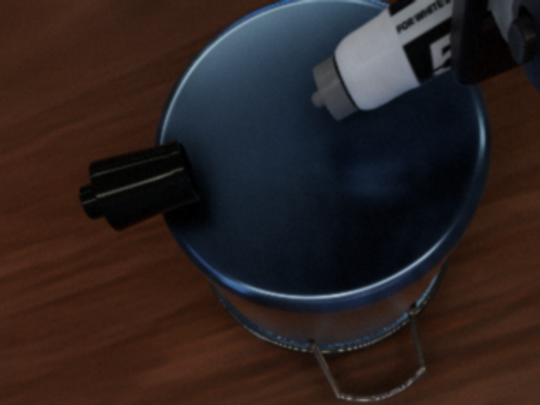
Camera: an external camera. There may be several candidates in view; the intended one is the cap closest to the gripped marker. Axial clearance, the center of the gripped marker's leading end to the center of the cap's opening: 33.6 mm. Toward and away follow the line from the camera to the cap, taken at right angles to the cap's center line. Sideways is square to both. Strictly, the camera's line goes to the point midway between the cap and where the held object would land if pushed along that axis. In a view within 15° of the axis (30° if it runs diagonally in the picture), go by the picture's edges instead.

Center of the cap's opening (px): (189, 169)
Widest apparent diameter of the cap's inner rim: 58 px
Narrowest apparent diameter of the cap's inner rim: 7 px
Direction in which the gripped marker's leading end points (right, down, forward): [-0.82, 0.32, 0.47]
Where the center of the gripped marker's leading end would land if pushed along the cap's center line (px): (179, 148)

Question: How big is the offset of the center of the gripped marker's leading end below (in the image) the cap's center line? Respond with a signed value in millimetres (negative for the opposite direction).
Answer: -5.5

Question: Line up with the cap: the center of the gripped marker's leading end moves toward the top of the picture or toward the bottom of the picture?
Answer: Down

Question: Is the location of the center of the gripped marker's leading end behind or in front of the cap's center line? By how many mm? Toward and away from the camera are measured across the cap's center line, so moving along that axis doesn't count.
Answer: Hard to tell from this view: somewhere between 7.0 mm in front and 6.0 mm behind. A closer look or another angle would help.

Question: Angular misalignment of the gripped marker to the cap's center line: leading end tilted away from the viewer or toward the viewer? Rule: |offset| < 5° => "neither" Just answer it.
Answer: Away
